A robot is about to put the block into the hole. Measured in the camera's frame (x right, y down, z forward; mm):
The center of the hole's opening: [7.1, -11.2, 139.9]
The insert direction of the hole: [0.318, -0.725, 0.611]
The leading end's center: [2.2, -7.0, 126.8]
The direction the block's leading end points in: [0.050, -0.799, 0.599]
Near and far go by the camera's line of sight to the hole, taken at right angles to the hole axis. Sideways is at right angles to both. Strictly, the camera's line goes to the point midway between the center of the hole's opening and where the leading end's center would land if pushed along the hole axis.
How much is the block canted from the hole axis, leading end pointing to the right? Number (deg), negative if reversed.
-16
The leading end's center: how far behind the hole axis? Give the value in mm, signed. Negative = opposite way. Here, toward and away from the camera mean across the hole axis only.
-6.9
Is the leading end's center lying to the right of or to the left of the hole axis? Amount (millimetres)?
2.7 mm left
